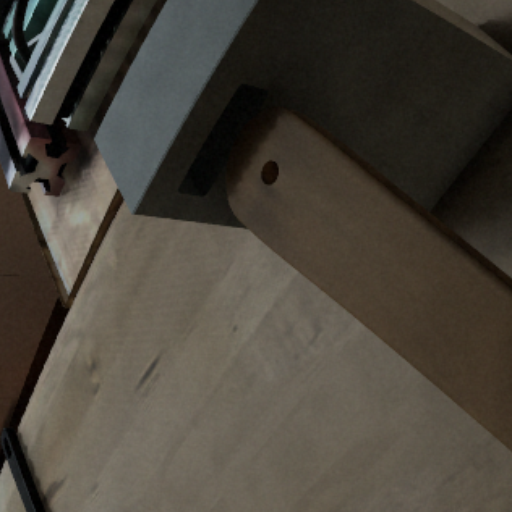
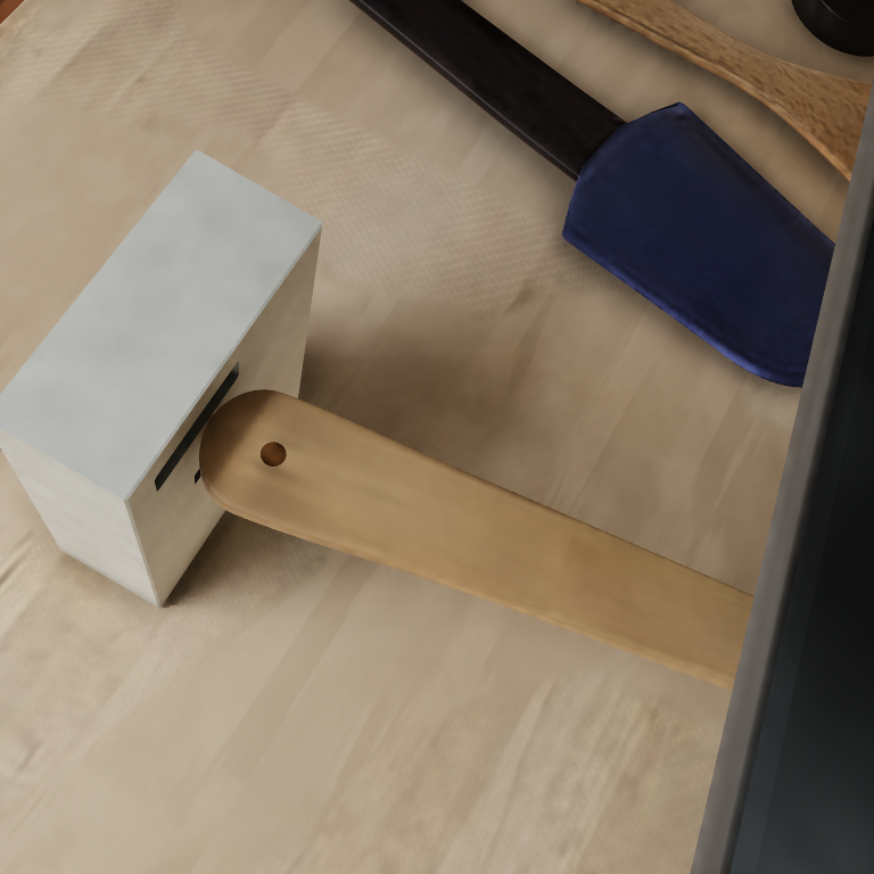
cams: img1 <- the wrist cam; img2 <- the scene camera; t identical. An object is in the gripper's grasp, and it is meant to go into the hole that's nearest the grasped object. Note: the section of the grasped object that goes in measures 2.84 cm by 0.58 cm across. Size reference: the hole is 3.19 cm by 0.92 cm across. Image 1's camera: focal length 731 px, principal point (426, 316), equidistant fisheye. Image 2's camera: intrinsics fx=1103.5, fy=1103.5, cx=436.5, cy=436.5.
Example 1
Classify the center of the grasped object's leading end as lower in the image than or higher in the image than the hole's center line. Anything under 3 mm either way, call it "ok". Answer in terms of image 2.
ok
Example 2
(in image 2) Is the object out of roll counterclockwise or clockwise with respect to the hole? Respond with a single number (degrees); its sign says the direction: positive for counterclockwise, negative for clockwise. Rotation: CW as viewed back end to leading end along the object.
1
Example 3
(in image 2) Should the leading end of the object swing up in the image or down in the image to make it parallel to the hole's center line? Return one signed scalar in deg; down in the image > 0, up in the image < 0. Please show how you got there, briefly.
Leading end at (205, 431)
50 mm back along its center line: (418, 516)
If it were straight, that would be at (404, 547)
The difference has a component of 34.6 px up in the image
At about 4.6 px/mm, that's 34.6 / 4.6 = 7.5 mm
Its back end leans asin(7.5 / 50) = 9° that way, so its leading end points down in the image
So: -9
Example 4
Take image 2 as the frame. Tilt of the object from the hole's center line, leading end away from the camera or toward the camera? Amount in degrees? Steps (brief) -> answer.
If it were straight, the object would be seen about 78° from end-on
It's seen about 83° from end-on
Its back end leans 83 - 78 = 5° away from the camera, so its leading end points toward the camera
So: toward, 5°
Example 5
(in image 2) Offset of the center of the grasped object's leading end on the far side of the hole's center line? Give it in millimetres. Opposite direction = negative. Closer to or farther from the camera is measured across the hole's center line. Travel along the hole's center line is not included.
5.4
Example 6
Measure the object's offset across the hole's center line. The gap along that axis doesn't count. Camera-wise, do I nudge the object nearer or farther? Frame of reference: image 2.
nearer
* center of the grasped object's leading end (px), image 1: (242, 144)
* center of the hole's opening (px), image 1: (221, 142)
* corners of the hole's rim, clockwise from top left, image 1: (240, 82), (270, 91), (205, 197), (175, 192)
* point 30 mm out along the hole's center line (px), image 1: (279, 223)
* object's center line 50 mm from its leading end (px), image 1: (377, 256)
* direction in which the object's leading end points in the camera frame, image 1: [-0.68, -0.58, 0.45]
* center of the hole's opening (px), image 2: (198, 425)
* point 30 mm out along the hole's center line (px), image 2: (319, 496)
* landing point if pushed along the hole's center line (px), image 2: (202, 429)
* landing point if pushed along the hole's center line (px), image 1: (241, 142)
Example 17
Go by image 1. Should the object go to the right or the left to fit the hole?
It should go to the left.
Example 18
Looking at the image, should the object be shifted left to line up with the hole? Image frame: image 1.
Yes
